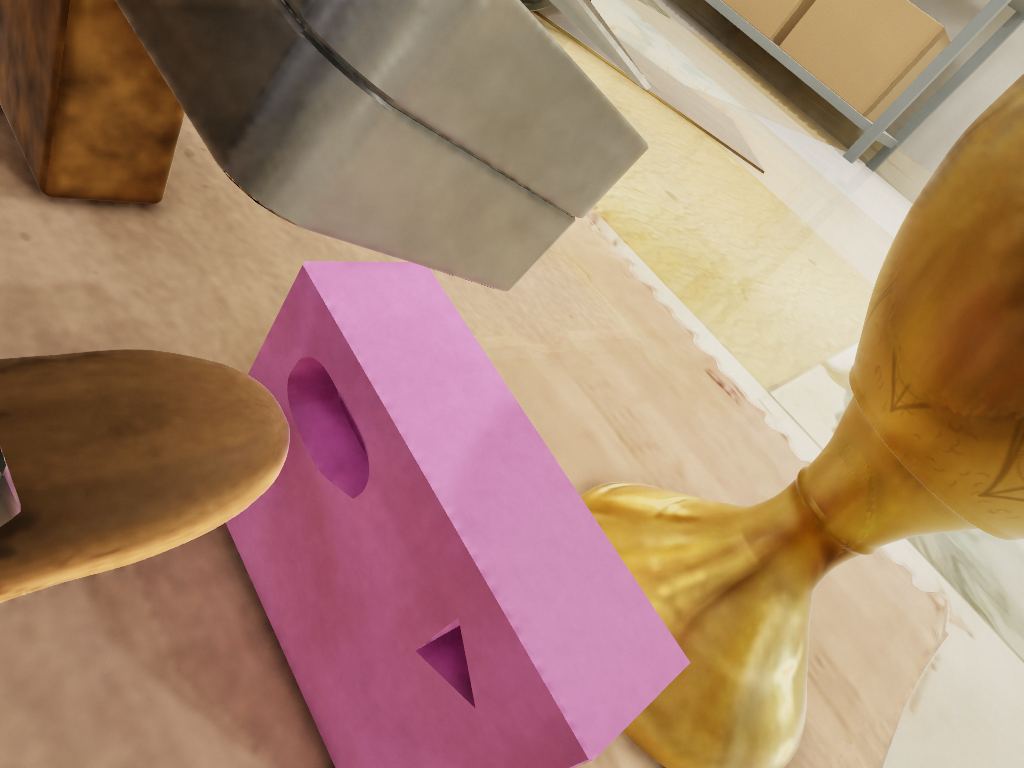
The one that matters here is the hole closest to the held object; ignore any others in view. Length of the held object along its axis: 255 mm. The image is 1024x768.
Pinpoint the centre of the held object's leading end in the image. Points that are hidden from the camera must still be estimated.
(281, 420)
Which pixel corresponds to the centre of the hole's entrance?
(325, 428)
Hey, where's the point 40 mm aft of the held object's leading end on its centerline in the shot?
(44, 468)
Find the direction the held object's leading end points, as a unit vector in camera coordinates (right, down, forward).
[0.66, -0.14, 0.74]
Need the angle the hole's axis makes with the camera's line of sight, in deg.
58°
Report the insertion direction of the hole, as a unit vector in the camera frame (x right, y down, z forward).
[0.65, -0.13, 0.74]
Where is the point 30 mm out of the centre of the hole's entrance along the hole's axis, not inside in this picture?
(177, 459)
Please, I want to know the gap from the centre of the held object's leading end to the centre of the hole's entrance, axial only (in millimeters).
9.1 mm
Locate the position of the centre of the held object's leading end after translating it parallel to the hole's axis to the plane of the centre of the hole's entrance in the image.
(321, 412)
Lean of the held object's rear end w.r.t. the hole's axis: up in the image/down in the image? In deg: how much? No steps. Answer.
down, 1°
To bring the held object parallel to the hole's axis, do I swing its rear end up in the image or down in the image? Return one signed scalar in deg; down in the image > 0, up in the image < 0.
-1
